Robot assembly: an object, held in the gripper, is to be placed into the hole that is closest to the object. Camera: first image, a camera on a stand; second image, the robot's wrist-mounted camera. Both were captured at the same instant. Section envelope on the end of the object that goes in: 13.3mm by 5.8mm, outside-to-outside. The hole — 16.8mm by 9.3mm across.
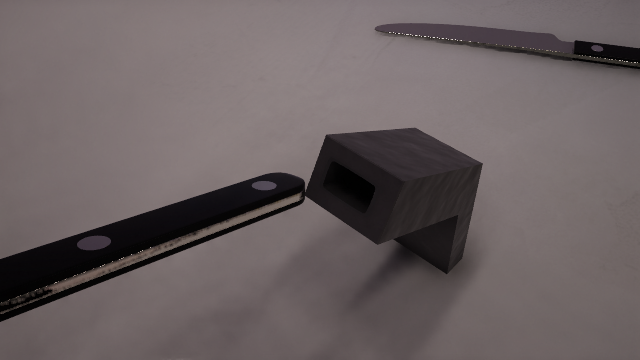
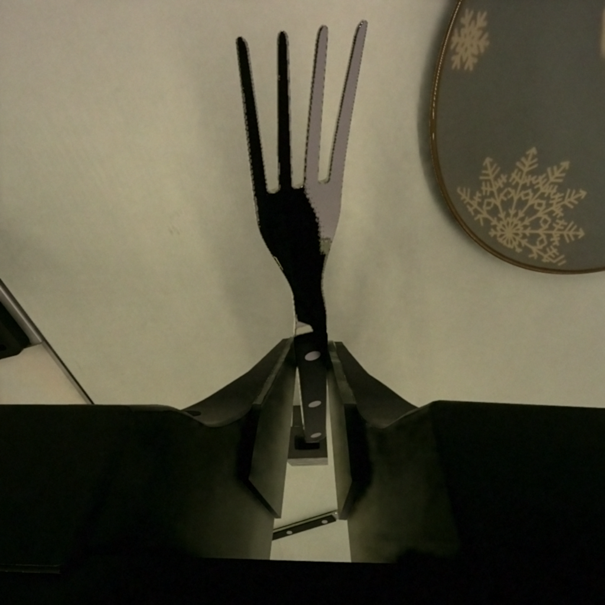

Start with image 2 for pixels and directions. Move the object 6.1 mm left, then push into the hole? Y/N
No. Tilt the object's tail end 10 deg down in the image, pivoting on its leading end. Roll it 13 deg clockwise, as seen from its tail end. Then make that move, and slide it straight in.

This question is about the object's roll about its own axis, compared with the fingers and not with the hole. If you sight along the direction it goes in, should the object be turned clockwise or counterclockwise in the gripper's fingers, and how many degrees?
Clockwise, 16 degrees

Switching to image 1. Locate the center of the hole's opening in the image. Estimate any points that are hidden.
(348, 186)

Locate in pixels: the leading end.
(297, 184)

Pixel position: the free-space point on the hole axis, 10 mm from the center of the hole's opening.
(327, 191)

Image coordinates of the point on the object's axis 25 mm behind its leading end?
(225, 209)

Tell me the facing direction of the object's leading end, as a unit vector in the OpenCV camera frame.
[0.67, -0.24, 0.71]

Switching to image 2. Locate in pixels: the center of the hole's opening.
(306, 441)

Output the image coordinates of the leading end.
(315, 437)

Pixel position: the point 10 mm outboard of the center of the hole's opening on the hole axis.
(306, 439)

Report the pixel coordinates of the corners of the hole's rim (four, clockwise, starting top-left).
(294, 435), (319, 434), (319, 448), (294, 449)

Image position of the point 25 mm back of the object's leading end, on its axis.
(314, 422)

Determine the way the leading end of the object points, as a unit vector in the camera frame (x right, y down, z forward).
[0.04, 0.63, 0.78]

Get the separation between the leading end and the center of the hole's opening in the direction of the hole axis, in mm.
16.1

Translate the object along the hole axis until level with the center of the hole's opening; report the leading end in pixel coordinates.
(315, 441)

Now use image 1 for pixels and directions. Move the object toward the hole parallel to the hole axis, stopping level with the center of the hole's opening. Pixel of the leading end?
(332, 177)
